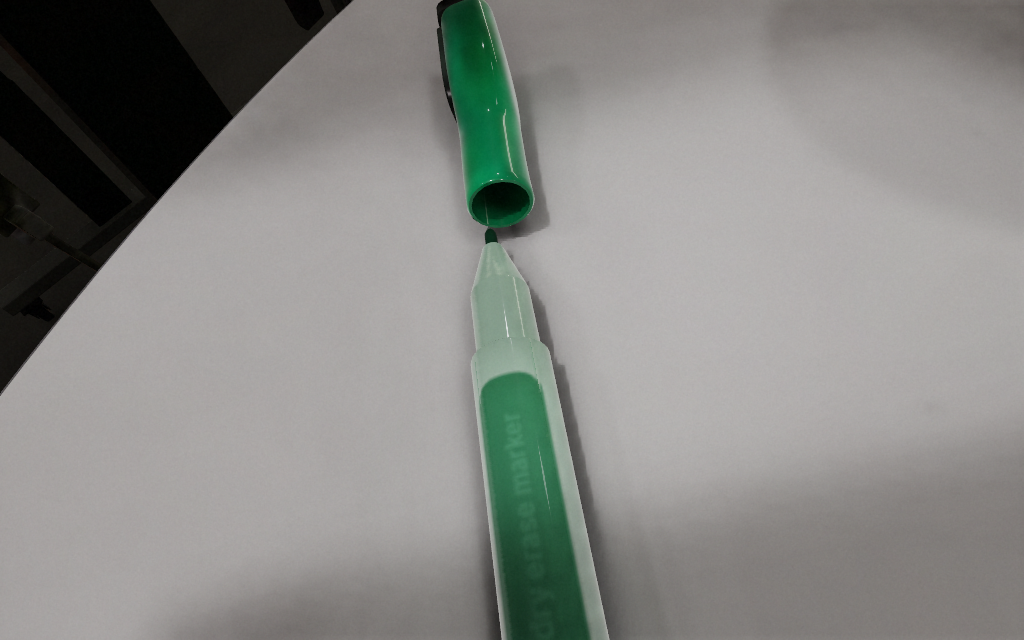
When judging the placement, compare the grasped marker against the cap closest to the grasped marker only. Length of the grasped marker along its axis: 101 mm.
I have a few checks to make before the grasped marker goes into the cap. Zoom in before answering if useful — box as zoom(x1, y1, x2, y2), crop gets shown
zoom(360, 140, 610, 390)
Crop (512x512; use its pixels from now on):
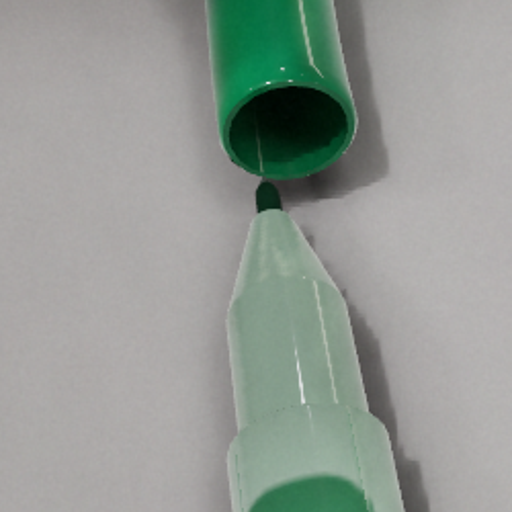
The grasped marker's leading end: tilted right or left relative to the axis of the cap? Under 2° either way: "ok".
ok
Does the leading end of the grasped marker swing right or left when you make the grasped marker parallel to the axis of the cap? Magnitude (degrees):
0°
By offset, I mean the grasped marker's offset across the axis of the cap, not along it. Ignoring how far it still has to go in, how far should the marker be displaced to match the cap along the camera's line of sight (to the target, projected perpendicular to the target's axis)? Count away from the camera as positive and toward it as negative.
-1.5 mm
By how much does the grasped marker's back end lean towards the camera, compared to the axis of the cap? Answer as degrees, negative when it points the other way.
1
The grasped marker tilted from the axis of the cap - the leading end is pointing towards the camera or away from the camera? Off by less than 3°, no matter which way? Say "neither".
neither
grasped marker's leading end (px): [263, 174]
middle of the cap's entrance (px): [288, 132]
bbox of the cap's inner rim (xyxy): [229, 86, 346, 175]
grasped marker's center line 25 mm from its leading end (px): [308, 451]
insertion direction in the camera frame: [-0.13, -0.80, 0.58]
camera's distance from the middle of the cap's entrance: 9.7 cm
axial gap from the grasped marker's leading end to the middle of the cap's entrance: 0.0025 m
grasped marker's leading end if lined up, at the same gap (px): [292, 155]
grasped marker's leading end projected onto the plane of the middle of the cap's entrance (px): [260, 151]
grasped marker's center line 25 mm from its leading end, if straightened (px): [307, 456]
